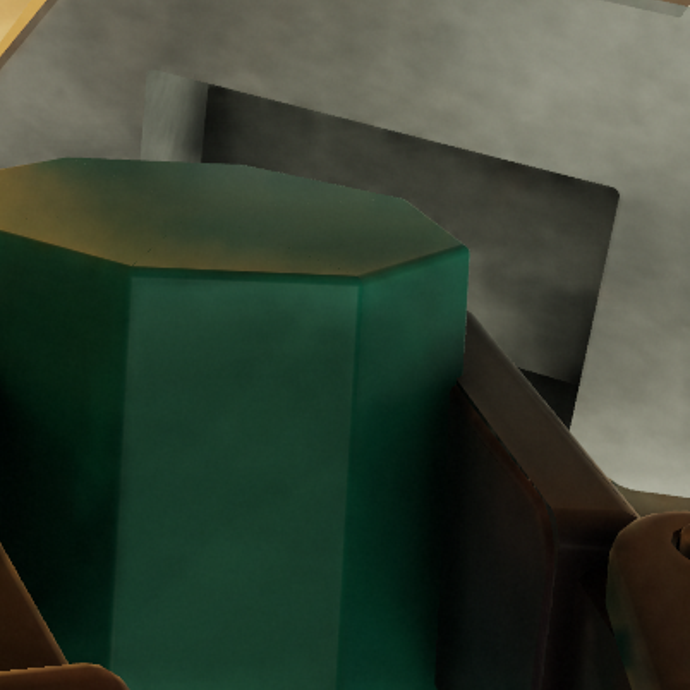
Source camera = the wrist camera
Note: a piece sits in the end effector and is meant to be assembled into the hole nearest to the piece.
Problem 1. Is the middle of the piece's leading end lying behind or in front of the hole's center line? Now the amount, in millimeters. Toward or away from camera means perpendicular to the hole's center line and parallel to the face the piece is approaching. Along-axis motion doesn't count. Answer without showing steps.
Behind, 0.2 mm
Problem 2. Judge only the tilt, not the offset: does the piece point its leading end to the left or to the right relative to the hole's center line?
Right
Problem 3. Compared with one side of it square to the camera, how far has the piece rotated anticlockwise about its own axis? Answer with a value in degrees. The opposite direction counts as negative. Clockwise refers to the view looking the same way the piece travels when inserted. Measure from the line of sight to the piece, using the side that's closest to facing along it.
-31
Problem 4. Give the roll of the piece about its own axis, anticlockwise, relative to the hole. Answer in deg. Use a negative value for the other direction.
13
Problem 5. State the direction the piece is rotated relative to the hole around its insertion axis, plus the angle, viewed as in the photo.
counterclockwise, 13°
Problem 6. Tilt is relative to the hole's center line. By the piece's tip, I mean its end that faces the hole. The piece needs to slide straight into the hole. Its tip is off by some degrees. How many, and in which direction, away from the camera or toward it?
18 degrees, away from the camera.
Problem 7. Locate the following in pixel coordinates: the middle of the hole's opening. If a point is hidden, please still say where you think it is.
(347, 310)
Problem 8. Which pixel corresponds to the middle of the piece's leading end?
(311, 405)
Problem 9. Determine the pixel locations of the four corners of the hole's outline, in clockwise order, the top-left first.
(147, 67), (621, 189), (544, 549), (121, 409)
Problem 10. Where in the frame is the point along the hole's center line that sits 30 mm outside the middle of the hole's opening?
(253, 550)
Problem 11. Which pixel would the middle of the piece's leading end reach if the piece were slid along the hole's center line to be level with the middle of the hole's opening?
(347, 311)
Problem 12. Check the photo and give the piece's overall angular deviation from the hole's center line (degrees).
30°
